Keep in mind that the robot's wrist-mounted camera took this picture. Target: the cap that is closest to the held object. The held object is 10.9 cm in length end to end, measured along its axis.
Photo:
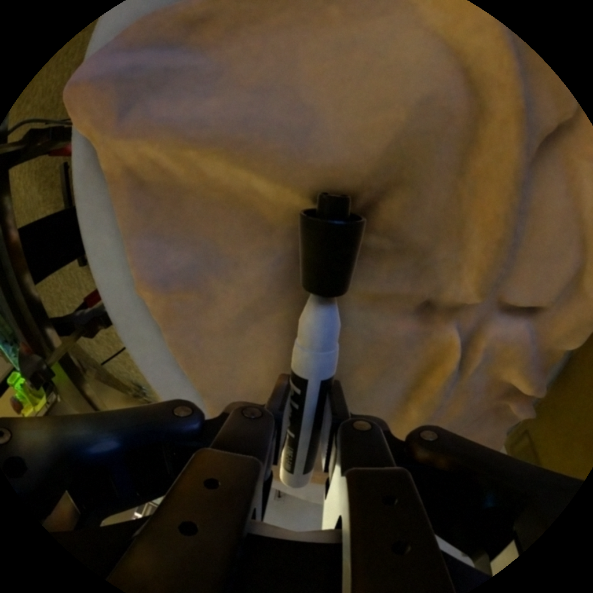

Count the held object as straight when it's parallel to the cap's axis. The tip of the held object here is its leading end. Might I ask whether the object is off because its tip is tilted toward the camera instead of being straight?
No
